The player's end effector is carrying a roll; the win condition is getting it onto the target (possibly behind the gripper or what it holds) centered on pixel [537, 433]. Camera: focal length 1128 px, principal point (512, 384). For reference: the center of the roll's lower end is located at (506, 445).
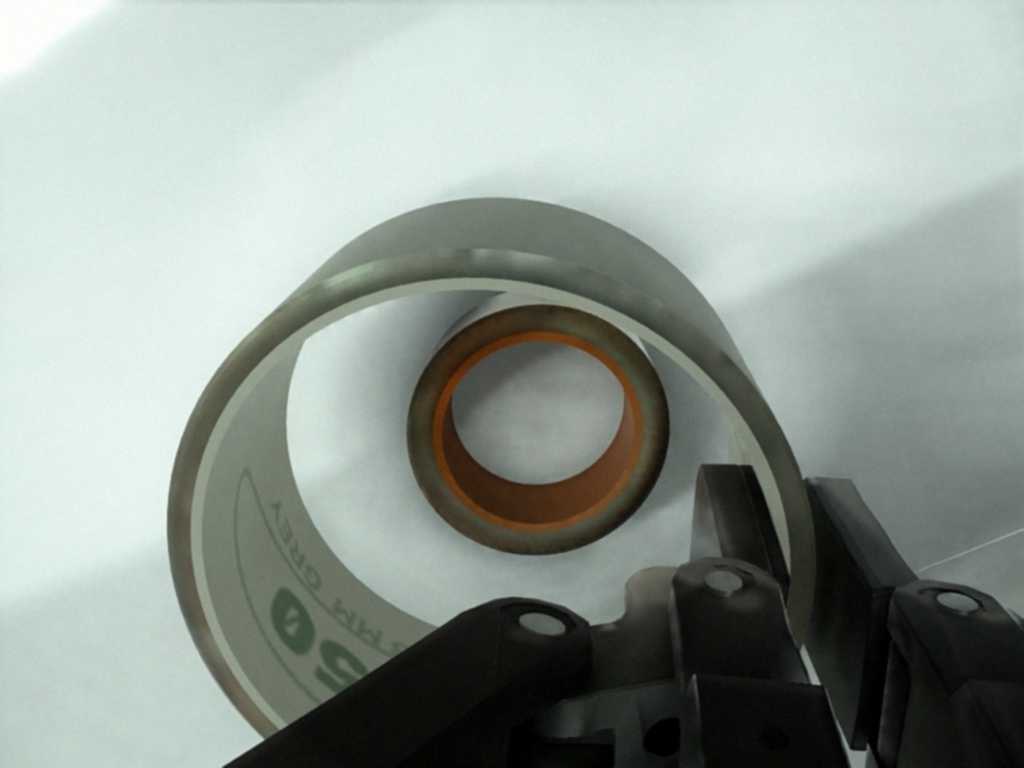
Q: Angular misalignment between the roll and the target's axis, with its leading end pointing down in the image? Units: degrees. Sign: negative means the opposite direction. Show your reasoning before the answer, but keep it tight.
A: Leading end at (506, 445)
30 mm back along its center line: (495, 516)
If it were straight, that would be at (500, 500)
The difference has a component of 15.7 px down in the image
At about 6.44 px/mm, that's 15.7 / 6.44 = 2.4 mm
Its back end leans asin(2.4 / 30) = 5° that way, so its leading end points up in the image
So: -5

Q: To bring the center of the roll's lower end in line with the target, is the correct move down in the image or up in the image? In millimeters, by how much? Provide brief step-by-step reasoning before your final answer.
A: Leading end at (506, 445), target at (537, 433)
Gap along the axis ≈ 9.5 mm
Pushed straight on, it lands at (507, 431)
Its miss has a component of 1.3 px up in the image
Scale that way ≈ 5.32 px/mm
Offset = 1.3 / 5.32 = 0.2 mm
So: 0.2 mm down

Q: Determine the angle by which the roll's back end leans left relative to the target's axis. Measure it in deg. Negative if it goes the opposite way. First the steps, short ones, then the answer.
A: Leading end at (506, 445)
30 mm back along its center line: (495, 516)
If it were straight, that would be at (500, 500)
The difference has a component of 4.9 px left
At about 6.76 px/mm, that's 4.9 / 6.76 = 0.7 mm
Its back end leans asin(0.7 / 30) = 1° that way, so its leading end points right
So: 1

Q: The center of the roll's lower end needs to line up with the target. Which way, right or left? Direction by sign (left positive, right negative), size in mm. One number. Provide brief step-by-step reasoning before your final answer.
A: Leading end at (506, 445), target at (537, 433)
Gap along the axis ≈ 9.5 mm
Pushed straight on, it lands at (507, 431)
Its miss has a component of 29.9 px left
Scale that way ≈ 5.5 px/mm
Offset = 29.9 / 5.5 = 5.4 mm
So: -5.4

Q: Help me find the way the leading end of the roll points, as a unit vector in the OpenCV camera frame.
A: [0.05, -0.29, 0.95]

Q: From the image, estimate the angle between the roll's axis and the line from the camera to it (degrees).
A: 20

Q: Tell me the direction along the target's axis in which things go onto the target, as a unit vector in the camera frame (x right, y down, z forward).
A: [0.02, -0.22, 0.98]

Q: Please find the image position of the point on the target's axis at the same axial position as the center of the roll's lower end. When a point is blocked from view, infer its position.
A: (537, 447)
